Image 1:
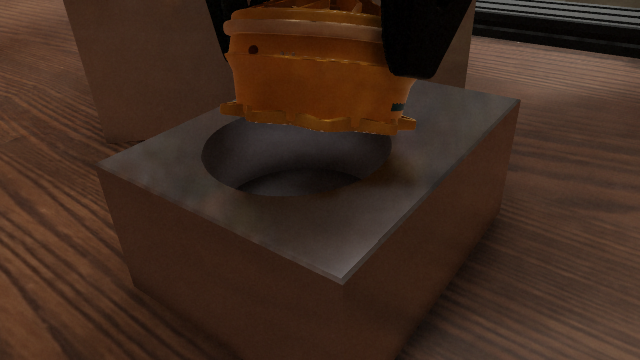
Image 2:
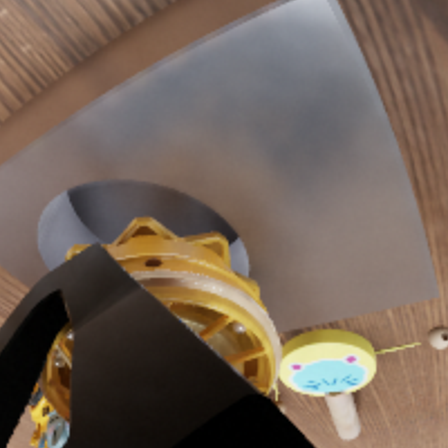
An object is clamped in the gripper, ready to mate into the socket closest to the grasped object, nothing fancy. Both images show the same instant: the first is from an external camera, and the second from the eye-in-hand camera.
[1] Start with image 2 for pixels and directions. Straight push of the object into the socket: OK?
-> Not yet. Swing the object's tail end 9° left and 17° farther from the camera, pivoting on its leading end. Move the object 5.9 mm left and 4.4 mm closer to the camera. Then guide it straight in.
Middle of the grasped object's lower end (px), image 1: (317, 120)
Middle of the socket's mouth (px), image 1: (296, 143)
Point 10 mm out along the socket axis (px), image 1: (293, 110)
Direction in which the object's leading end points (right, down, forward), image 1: [-0.08, 0.97, 0.24]
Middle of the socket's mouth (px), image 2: (139, 263)
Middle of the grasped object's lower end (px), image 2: (153, 307)
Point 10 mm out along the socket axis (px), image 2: (130, 296)
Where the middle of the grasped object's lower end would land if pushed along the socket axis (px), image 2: (159, 279)
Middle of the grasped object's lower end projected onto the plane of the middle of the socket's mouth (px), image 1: (319, 149)
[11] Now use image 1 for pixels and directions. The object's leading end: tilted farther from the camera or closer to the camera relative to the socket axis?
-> Closer
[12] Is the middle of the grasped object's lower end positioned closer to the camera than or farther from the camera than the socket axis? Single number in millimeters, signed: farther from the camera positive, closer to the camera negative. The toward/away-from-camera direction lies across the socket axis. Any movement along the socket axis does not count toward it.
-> -3.9
